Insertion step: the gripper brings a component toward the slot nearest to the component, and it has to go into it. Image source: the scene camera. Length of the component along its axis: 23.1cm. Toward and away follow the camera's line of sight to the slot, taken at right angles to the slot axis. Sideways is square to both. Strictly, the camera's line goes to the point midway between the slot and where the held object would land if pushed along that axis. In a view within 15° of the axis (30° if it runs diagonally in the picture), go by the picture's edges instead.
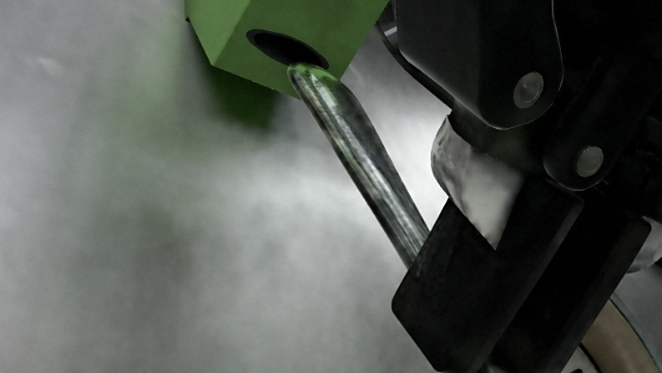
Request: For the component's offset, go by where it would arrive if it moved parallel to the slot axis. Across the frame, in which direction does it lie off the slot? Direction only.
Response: right

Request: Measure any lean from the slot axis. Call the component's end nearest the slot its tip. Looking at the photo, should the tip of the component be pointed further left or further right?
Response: It should be pointed further left.

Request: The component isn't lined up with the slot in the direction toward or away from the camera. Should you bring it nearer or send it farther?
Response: Farther

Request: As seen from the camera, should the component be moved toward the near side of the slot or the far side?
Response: far

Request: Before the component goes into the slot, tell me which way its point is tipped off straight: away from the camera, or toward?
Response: Toward

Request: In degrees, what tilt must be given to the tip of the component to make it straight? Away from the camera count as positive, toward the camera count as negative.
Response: +2.3°

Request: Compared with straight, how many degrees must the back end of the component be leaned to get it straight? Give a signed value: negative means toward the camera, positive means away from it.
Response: -2.3°
